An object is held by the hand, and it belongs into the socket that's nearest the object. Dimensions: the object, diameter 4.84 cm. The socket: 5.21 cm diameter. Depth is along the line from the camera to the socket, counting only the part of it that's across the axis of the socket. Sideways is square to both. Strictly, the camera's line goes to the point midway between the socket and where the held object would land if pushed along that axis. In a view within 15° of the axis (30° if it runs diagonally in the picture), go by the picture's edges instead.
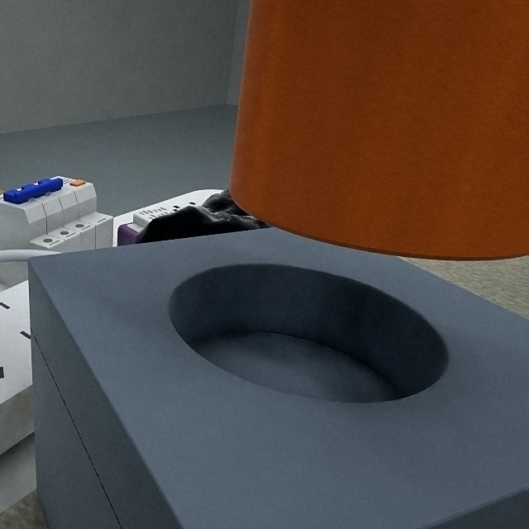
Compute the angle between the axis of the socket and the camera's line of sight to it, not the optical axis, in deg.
62°
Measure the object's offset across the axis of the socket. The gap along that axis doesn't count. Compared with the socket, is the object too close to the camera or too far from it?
Too close
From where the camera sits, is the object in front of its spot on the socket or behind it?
in front
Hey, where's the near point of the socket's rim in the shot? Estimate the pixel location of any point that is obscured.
[276, 390]
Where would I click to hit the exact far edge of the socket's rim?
[313, 268]
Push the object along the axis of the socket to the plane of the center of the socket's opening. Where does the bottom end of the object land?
[341, 340]
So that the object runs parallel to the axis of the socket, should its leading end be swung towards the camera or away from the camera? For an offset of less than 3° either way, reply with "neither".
neither
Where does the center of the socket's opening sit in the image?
[298, 317]
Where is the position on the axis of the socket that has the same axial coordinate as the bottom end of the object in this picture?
[324, 190]
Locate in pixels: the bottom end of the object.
[375, 205]
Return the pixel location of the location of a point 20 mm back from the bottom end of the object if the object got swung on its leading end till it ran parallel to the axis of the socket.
[406, 79]
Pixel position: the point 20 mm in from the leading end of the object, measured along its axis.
[404, 79]
